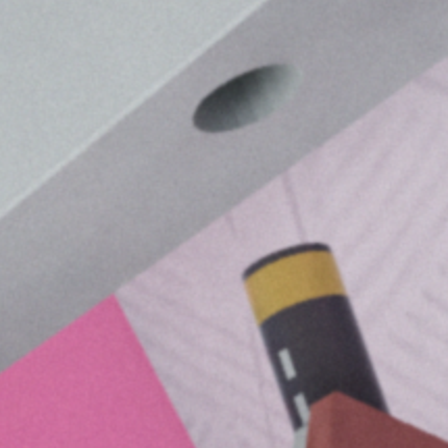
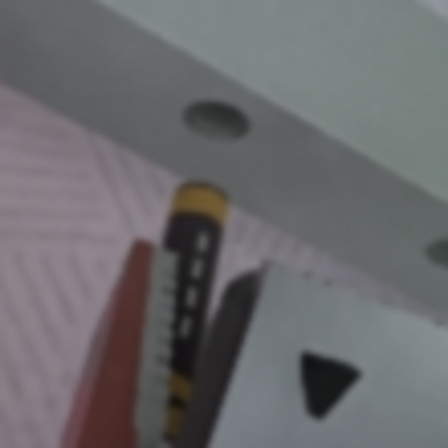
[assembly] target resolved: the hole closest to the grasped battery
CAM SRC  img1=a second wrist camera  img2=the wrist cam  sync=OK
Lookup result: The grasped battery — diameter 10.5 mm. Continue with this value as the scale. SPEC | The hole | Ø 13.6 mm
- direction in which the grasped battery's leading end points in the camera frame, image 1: [-0.33, -0.93, 0.16]
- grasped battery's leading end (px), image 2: (201, 198)
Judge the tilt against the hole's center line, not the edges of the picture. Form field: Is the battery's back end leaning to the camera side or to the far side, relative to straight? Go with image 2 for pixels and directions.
The back end leans 7° to the camera side.
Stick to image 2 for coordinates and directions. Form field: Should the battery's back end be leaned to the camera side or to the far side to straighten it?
The back end should be leaned 7° to the far side.
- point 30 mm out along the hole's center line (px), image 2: (184, 264)
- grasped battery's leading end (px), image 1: (285, 262)
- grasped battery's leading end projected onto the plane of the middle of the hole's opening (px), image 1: (211, 104)
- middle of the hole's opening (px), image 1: (248, 99)
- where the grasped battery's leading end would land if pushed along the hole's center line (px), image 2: (221, 108)
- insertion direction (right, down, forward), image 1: [-0.42, -0.90, 0.10]
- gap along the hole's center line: 19.7 mm
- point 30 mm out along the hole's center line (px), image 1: (360, 335)
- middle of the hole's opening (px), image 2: (216, 121)
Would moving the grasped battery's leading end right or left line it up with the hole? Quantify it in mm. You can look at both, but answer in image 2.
left, 0.4 mm
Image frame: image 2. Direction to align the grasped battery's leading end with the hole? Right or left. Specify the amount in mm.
left, 0.4 mm
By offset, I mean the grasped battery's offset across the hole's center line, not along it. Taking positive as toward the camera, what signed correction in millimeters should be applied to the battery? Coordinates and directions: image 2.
-5.0 mm
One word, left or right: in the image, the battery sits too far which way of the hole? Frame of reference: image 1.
left
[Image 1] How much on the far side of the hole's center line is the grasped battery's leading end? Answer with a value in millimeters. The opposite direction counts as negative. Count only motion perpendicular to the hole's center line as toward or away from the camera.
-3.1
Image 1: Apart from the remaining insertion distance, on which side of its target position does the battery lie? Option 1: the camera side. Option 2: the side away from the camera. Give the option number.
1
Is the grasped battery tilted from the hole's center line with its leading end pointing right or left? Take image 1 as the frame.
right
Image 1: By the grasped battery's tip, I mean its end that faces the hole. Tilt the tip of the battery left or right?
Left
